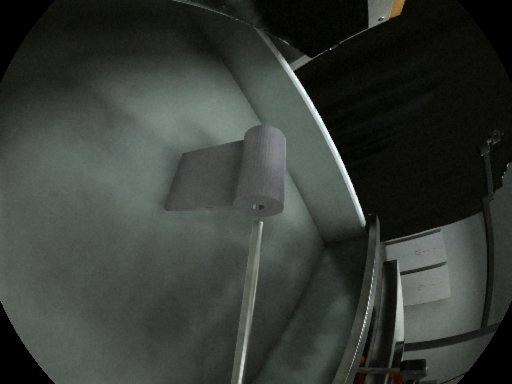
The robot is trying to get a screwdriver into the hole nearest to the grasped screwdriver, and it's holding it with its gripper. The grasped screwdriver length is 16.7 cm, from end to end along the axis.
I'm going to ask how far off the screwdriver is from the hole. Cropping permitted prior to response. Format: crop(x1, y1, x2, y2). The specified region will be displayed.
crop(200, 180, 320, 300)
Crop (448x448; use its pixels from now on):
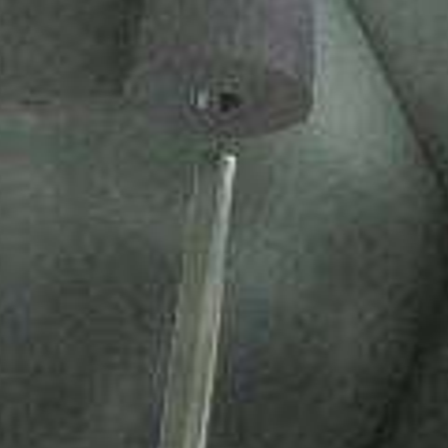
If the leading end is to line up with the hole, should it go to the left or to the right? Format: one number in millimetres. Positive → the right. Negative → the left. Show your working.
Leading end at (220, 154), hole at (217, 101)
Gap along the axis ≈ 7.0 mm
Pushed straight in, it lands at (225, 95)
Its miss has a component of 7.4 px to the right
Scale that way ≈ 8.83 px/mm
Offset = 7.4 / 8.83 = 0.8 mm
Answer: -0.8
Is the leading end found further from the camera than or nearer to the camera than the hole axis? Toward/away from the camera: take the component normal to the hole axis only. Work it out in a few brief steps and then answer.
Leading end at (220, 154), hole at (217, 101)
Gap along the axis ≈ 7.0 mm
Pushed straight in, it lands at (225, 95)
Its miss has a component of 6.7 px nearer to the camera
Scale that way ≈ 3.64 px/mm
Offset = 6.7 / 3.64 = 1.8 mm
Answer: Nearer
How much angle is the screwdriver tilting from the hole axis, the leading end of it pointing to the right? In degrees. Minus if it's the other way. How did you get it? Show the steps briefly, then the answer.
Leading end at (220, 154)
20 mm back along its center line: (197, 338)
If it were straight, that would be at (202, 339)
The difference has a component of 4.6 px to the left
At about 10.05 px/mm, that's 4.6 / 10.05 = 0.5 mm
Its back end leans asin(0.5 / 20) = 1° that way, so its leading end points to the right
Answer: 1
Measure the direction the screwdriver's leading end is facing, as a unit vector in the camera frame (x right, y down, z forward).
[0.12, -0.87, 0.48]
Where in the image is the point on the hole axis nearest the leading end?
(211, 159)
